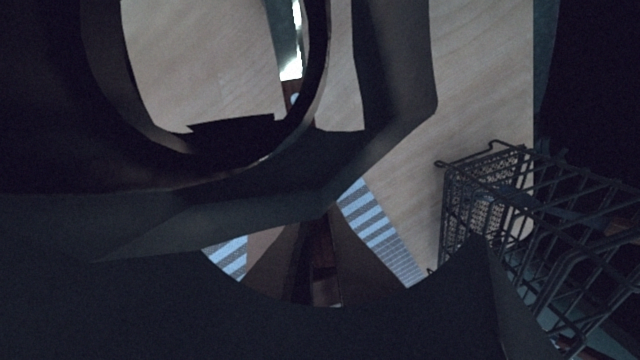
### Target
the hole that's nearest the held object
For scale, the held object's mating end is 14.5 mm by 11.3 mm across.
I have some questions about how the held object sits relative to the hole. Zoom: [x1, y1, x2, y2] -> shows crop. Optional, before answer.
[300, 210, 400, 310]
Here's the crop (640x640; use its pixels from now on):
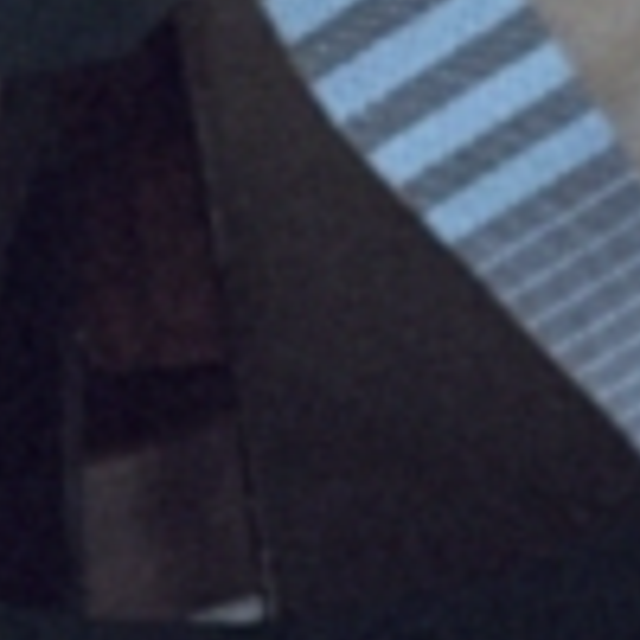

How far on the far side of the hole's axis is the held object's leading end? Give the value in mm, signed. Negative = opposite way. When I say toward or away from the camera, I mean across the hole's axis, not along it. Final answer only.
-2.3

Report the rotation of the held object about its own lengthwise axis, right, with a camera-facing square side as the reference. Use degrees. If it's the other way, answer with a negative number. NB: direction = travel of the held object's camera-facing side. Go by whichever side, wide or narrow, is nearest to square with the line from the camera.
-5

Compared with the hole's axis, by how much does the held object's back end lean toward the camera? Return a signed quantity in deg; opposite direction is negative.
-15

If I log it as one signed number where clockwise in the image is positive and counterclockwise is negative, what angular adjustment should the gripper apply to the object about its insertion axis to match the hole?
-12°

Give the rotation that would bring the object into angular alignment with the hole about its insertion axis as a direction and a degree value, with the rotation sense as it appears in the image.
anticlockwise 12 deg
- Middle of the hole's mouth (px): [148, 351]
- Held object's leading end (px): [169, 334]
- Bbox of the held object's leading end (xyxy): [93, 291, 247, 380]
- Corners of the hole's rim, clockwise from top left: [29, 310], [224, 250], [278, 395], [63, 464]
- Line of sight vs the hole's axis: 36 degrees
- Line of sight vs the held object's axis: 51 degrees
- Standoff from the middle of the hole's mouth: 4.9 mm
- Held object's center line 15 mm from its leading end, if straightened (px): [146, 227]
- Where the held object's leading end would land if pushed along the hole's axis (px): [176, 366]
